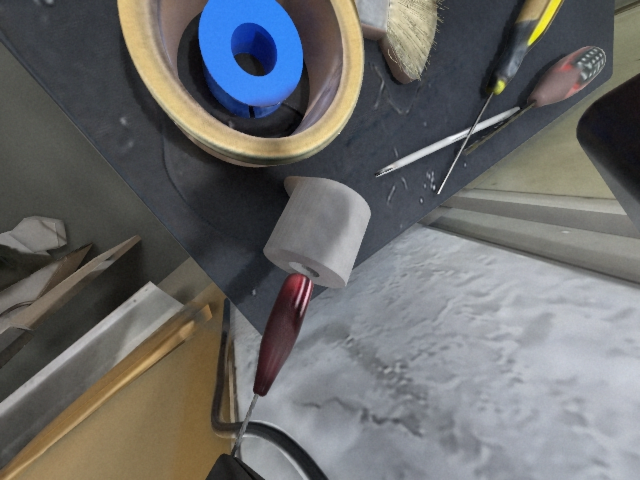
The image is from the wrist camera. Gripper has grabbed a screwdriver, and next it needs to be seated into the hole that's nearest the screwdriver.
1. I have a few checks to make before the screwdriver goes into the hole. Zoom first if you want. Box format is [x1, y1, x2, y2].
[220, 220, 380, 380]
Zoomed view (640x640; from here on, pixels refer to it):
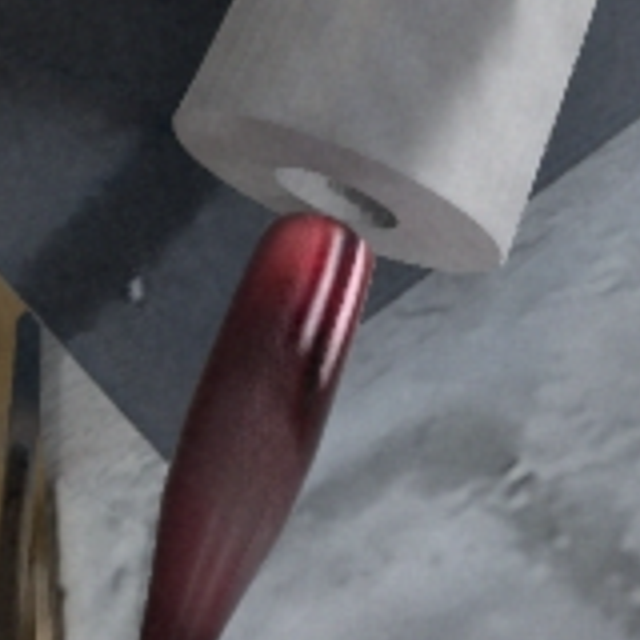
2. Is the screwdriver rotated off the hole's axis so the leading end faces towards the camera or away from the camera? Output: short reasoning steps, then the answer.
If it were straight, the screwdriver would be seen about 78° from end-on
It's seen about 58° from end-on
Its rear end leans 78 - 58 = 20° towards the camera, so its leading end points away from the camera
Answer: Away
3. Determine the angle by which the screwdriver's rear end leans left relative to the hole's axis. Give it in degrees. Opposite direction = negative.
-2
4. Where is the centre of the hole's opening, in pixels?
(335, 199)
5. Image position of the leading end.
(323, 235)
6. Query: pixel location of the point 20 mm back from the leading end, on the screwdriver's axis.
(277, 361)
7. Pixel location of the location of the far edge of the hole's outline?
(329, 213)
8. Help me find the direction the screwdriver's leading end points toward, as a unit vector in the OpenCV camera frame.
[0.25, -0.70, 0.67]
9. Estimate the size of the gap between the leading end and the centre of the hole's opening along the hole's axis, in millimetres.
4.7
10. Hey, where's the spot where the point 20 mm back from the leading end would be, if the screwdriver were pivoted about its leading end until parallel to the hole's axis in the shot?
(265, 371)
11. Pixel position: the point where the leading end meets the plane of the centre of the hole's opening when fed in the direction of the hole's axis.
(336, 204)
